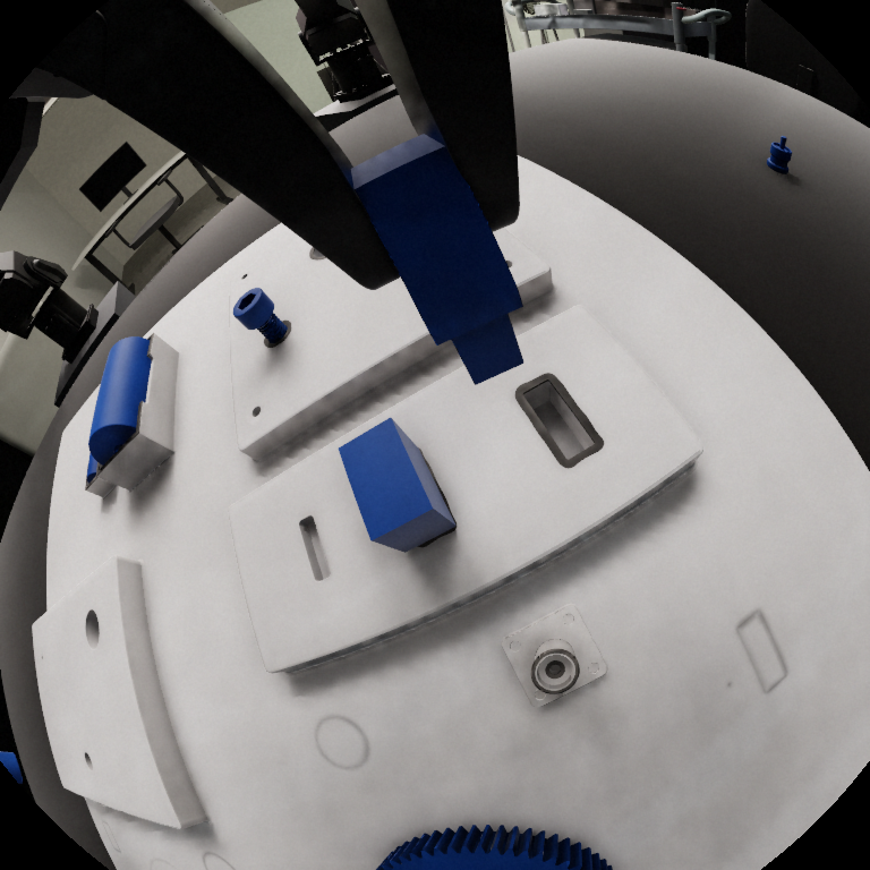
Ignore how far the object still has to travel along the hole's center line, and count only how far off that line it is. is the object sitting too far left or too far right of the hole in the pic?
too far left

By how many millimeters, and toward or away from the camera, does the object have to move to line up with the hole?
2.5 mm away from the camera.

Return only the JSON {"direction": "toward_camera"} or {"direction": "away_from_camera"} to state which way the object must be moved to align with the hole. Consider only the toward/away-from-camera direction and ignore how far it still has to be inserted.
{"direction": "away_from_camera"}

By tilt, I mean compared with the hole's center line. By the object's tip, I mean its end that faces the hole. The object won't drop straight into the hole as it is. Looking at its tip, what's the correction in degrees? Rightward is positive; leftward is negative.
-5°

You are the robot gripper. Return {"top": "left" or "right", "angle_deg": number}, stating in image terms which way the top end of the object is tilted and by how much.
{"top": "left", "angle_deg": 5}

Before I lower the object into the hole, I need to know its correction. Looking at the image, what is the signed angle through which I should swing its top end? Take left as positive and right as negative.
-5°

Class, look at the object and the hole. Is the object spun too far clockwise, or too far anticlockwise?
clockwise

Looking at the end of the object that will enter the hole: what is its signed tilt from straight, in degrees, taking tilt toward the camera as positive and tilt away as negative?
6°
